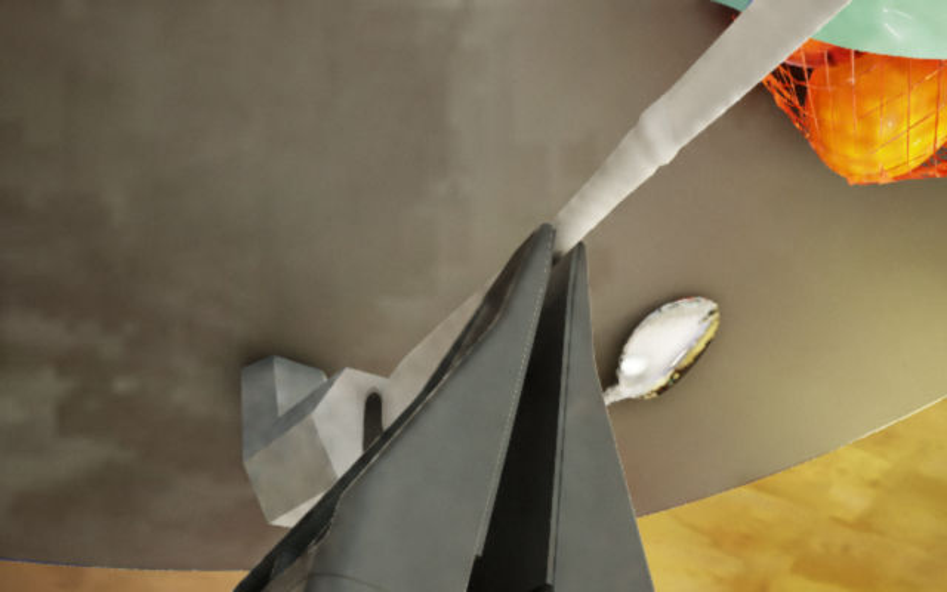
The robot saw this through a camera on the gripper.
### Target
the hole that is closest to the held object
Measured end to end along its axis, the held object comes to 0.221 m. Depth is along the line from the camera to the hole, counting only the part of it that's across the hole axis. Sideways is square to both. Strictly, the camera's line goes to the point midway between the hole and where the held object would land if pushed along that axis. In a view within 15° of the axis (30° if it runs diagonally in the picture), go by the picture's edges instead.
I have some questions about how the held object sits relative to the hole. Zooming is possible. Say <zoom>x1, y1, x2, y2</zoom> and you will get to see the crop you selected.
<zoom>310, 350, 480, 520</zoom>
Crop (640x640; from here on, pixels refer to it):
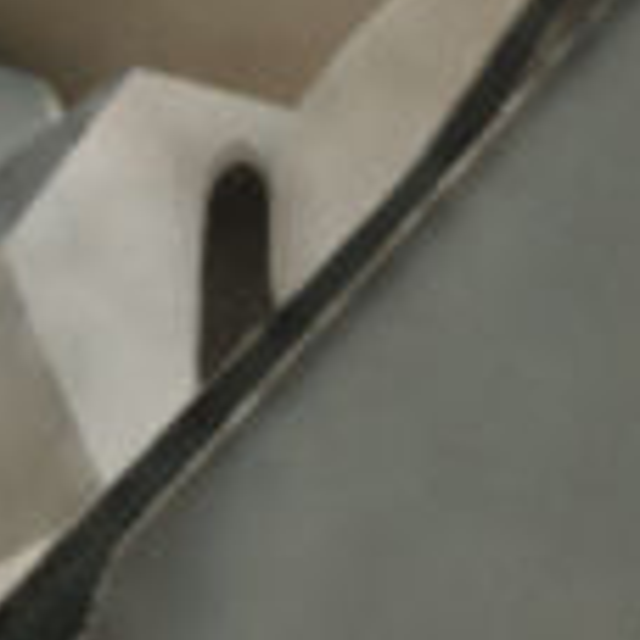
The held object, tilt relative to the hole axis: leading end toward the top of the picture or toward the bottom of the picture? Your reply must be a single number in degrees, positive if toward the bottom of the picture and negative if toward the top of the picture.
8
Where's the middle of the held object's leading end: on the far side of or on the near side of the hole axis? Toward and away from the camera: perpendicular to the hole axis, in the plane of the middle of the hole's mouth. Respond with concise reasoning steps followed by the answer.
Leading end at [283, 254], hole at [238, 301]
Gap along the axis ≈ 1.7 mm
Pushed straight in, it lands at [271, 262]
Its miss has a component of 48.3 px to the far side
Scale that way ≈ 11.36 px/mm
Offset = 48.3 / 11.36 = 4.3 mm
Answer: far side
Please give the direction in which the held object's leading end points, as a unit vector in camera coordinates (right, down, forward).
[-0.49, 0.54, 0.69]
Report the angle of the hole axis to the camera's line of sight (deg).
36°
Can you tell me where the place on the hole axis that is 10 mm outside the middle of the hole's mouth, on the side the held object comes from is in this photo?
[312, 255]
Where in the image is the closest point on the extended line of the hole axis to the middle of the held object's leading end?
[251, 293]
